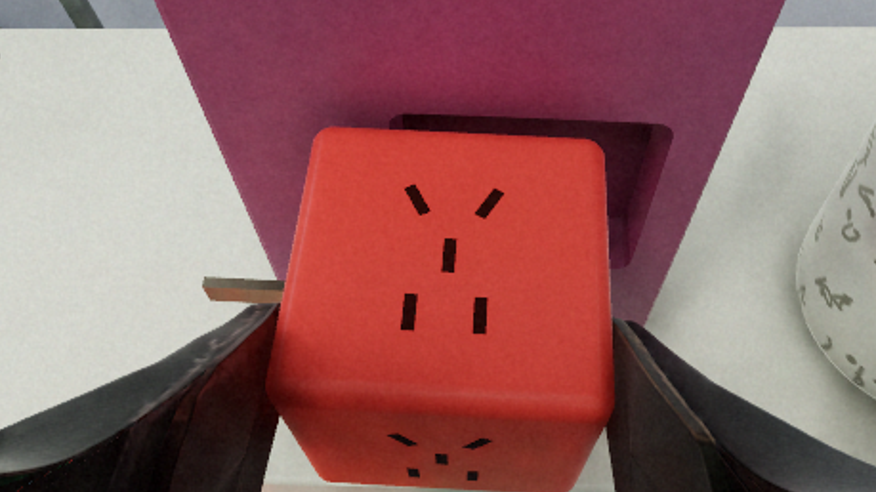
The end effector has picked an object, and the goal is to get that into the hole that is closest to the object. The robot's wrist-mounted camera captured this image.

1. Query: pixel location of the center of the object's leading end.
(460,204)

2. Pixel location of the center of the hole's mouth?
(523,201)

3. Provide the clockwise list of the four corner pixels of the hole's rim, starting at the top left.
(386,112), (678,124), (628,269), (407,260)

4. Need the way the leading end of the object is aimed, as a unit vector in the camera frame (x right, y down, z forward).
[0.05, -0.86, 0.50]

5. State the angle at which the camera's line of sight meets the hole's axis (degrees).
55°

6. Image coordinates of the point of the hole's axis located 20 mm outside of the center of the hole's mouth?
(522,271)

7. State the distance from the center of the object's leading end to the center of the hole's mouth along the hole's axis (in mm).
4.3 mm

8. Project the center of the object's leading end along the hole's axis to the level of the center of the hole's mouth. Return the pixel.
(461,190)

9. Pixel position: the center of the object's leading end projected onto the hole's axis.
(523,216)

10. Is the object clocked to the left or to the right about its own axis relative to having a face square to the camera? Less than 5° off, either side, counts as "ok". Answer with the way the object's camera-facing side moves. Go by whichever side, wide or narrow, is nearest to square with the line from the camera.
ok

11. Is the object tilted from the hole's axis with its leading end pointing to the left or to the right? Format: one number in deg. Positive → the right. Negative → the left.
0

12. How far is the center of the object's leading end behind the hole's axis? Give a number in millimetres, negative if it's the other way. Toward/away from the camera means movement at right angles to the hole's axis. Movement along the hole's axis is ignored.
-3.6

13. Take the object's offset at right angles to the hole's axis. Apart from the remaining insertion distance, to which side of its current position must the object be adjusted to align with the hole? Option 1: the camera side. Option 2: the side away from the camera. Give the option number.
2

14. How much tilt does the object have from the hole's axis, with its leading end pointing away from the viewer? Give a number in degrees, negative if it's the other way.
-1
